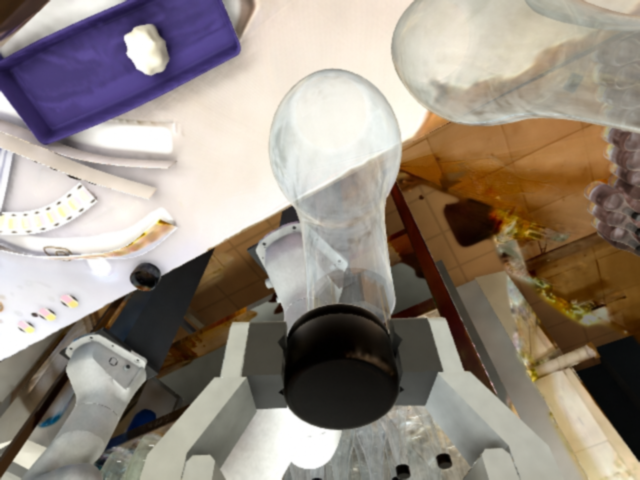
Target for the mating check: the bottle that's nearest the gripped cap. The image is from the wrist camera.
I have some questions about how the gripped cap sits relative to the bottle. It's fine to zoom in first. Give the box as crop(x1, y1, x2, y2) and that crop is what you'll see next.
crop(260, 280, 450, 470)
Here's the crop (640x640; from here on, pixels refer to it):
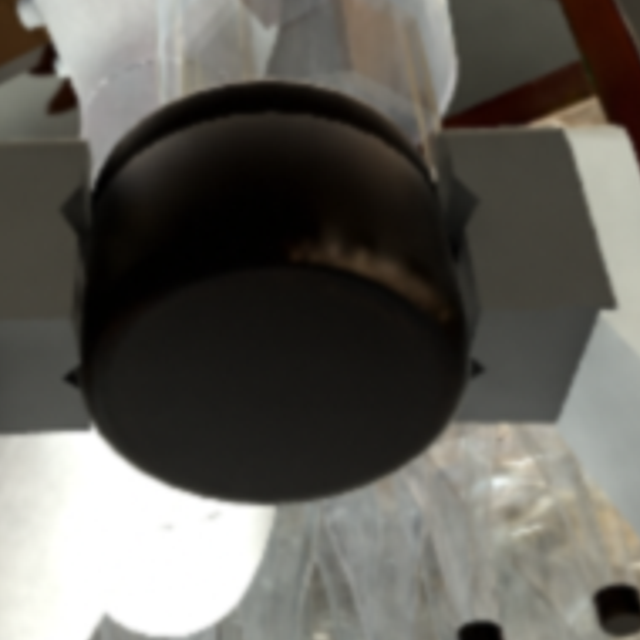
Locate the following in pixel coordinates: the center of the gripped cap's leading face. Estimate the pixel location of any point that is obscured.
(262,216)
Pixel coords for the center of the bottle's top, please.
(315,173)
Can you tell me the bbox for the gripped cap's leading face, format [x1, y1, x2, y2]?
[89, 78, 436, 337]
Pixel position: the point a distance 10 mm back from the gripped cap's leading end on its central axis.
(269,307)
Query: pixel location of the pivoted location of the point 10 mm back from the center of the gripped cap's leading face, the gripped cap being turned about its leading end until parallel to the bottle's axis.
(268,312)
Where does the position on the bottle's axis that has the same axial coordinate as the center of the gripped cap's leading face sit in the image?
(320,212)
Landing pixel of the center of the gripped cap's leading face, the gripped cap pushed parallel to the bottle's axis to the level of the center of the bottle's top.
(260,176)
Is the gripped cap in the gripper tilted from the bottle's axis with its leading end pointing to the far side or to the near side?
Far side
